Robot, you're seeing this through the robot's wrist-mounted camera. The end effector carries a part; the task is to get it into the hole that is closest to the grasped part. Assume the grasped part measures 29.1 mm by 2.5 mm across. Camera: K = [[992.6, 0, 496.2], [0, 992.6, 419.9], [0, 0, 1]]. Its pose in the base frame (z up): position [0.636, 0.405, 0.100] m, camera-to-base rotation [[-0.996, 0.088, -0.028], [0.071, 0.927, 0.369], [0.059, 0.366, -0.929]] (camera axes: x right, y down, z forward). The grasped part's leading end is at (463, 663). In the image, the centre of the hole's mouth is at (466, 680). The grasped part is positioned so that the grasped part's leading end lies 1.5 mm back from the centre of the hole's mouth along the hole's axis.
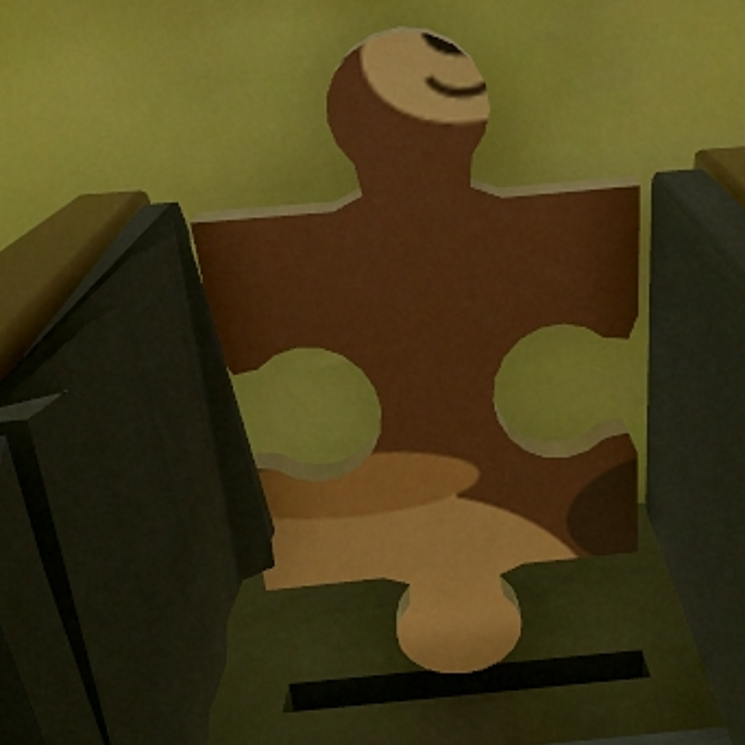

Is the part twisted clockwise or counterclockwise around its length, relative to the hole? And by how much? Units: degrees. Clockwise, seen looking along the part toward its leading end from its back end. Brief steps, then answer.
Across its leading end, its midline runs from (419, 667) to (506, 658)
Matched to the hole, that would run from (419, 667) to (506, 659)
So it's rolled about 1° counterclockwise
Answer: Counterclockwise, 1°
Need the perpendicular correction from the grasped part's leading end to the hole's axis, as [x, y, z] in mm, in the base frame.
[-0.2, 0.0, 0.3]
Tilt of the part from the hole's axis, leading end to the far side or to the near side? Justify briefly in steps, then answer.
If it were straight, the part would be seen about 55° from end-on
It's seen about 49° from end-on
Its back end leans 55 - 49 = 6° to the near side, so its leading end points to the far side
Answer: Far side
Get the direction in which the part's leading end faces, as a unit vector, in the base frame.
[0.00, 0.99, -0.10]
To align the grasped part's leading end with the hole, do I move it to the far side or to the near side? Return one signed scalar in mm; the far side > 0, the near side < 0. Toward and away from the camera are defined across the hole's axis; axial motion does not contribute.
-0.3
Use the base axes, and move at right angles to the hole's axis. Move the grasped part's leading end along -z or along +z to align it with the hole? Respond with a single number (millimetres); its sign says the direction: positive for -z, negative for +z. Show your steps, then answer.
Move right ≈ 0.2 mm, along [-1.00, 0.00, -0.03]
Move to the far side ≈ -0.3 mm, along [0.03, 0.00, -1.00]
z: 0.2 × -0.03 + -0.3 × -1.0 = 0.3 mm
Answer: -0.3
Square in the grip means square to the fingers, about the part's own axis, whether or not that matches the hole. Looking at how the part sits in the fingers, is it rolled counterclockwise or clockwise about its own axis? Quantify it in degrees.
Counterclockwise, 1°
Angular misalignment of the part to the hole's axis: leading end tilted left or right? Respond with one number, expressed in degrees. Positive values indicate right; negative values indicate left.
0
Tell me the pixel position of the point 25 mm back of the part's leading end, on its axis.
(436, 397)
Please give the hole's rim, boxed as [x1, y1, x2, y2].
[282, 649, 650, 713]
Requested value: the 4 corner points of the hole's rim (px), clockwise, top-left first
(288, 683), (641, 649), (650, 677), (282, 713)
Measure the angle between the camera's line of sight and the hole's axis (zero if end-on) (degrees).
54°
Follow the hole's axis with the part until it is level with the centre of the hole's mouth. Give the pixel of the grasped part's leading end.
(464, 678)
